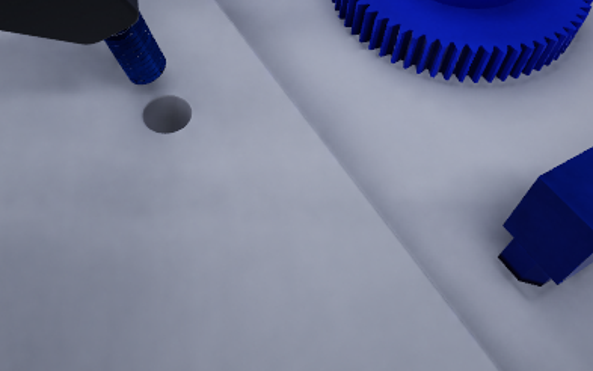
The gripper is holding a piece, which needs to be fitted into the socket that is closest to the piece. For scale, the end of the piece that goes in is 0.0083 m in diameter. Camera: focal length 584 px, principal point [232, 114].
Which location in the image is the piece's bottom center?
[147, 68]
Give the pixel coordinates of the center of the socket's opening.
[167, 113]
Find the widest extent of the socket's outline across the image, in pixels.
48 px
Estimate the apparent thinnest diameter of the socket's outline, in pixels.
36 px
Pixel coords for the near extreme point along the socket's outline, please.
[170, 132]
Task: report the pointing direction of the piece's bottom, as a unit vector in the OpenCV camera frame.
[0.26, 0.56, 0.79]
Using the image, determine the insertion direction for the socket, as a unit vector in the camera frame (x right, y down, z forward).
[0.01, 0.63, 0.78]
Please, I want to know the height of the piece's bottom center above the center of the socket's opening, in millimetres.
4 mm
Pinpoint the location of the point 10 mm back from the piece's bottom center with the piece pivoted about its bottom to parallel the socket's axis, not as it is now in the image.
[140, 30]
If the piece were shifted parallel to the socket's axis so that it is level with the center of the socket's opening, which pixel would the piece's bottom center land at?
[149, 83]
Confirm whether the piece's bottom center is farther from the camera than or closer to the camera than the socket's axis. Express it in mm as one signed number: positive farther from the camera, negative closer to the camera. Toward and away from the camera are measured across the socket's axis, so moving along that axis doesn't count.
8
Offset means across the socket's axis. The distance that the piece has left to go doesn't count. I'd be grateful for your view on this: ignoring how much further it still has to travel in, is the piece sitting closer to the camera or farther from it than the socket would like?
farther
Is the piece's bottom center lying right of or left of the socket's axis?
left
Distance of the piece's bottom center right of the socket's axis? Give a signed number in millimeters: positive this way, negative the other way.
-2
